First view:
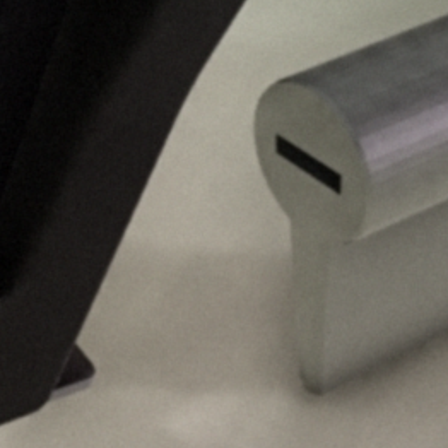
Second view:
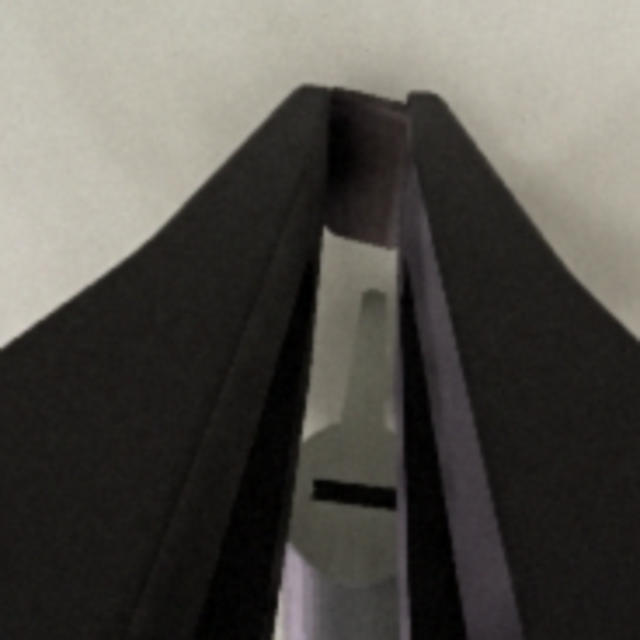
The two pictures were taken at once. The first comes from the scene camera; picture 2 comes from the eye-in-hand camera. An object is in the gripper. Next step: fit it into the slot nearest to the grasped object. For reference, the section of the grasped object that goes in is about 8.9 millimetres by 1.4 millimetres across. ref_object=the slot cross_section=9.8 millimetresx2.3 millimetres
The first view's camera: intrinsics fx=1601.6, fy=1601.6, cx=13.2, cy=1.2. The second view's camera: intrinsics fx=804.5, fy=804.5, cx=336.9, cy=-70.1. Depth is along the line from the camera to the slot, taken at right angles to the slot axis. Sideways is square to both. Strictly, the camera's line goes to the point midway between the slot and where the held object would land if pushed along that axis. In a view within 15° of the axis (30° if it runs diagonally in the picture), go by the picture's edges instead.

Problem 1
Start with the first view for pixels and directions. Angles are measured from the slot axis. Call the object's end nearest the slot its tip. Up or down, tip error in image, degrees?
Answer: Down 6°
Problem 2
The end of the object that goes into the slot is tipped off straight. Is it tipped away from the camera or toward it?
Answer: away
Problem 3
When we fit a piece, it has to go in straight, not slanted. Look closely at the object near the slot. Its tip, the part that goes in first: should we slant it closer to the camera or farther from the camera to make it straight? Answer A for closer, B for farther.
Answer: A
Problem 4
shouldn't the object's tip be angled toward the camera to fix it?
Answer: yes
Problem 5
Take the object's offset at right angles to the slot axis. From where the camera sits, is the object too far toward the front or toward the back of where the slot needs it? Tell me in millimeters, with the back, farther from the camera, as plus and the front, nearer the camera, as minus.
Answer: +6 mm
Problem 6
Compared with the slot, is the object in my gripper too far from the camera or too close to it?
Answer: It's too far from the camera.
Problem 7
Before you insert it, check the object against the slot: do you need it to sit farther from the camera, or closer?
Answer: Closer
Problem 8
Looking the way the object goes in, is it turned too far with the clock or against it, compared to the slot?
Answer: With it
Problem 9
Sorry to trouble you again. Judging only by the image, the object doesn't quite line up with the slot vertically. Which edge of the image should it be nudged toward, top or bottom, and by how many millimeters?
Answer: Top, 7 mm
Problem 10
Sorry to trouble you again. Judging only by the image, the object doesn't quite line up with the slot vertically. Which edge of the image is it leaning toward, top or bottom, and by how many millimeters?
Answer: Bottom, 7 mm
